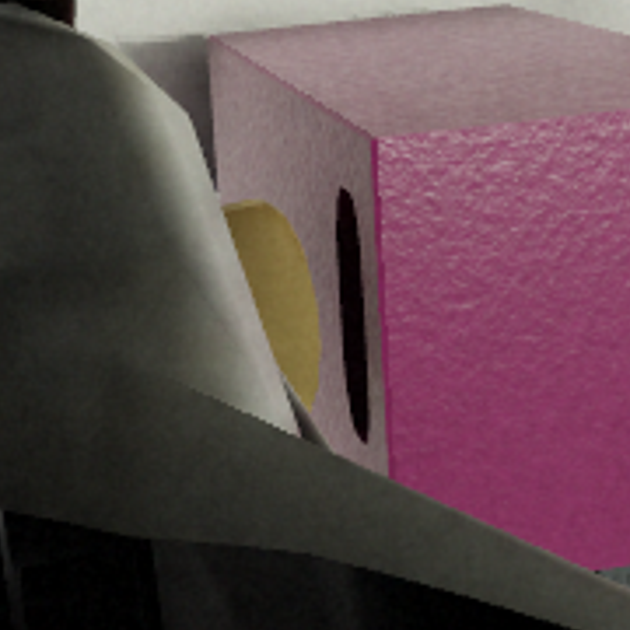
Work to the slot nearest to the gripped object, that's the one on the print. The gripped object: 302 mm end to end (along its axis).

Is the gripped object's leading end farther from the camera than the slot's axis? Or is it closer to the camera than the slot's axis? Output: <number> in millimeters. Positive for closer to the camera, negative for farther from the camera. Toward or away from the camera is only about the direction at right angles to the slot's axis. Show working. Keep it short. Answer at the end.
Leading end at (312, 314), slot at (352, 315)
Gap along the axis ≈ 5.0 mm
Pushed straight in, it lands at (359, 308)
Its miss has a component of 8.6 px closer to the camera
Scale that way ≈ 2.59 px/mm
Offset = 8.6 / 2.59 = 3.3 mm
So: 3.3

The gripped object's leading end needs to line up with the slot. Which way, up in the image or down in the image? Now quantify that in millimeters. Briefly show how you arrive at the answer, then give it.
Leading end at (312, 314), slot at (352, 315)
Gap along the axis ≈ 5.0 mm
Pushed straight in, it lands at (359, 308)
Its miss has a component of 6.5 px up in the image
Scale that way ≈ 9.76 px/mm
Offset = 6.5 / 9.76 = 0.7 mm
So: Down, 0.7 mm

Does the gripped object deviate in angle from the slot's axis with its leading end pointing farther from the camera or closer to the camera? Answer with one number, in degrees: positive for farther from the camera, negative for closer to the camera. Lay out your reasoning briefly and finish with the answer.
If it were straight, the gripped object would be seen about 76° from end-on
It's seen about 78° from end-on
Its back end leans 78 - 76 = 2° farther from the camera, so its leading end points closer to the camera
So: -2
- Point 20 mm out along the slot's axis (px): (166, 339)
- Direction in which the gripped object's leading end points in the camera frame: [0.99, -0.13, 0.09]
